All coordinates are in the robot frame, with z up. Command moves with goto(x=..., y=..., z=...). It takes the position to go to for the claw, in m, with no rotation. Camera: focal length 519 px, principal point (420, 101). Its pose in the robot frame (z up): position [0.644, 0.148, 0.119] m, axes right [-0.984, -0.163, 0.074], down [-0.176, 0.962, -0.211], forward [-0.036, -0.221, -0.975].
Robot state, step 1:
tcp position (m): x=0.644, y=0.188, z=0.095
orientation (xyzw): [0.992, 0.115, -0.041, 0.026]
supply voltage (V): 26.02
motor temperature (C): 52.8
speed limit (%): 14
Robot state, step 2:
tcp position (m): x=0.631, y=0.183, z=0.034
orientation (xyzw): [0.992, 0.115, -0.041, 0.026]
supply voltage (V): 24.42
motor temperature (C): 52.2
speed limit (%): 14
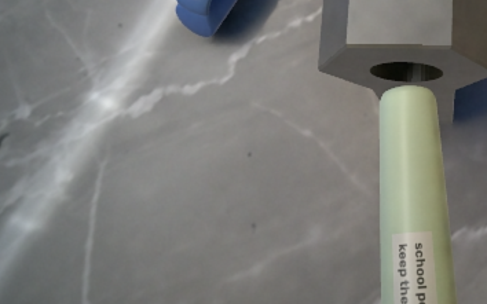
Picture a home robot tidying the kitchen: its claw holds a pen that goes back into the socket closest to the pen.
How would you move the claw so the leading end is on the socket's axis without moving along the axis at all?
goto(x=0.631, y=0.183, z=0.024)
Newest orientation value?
[0.992, 0.115, -0.041, 0.026]
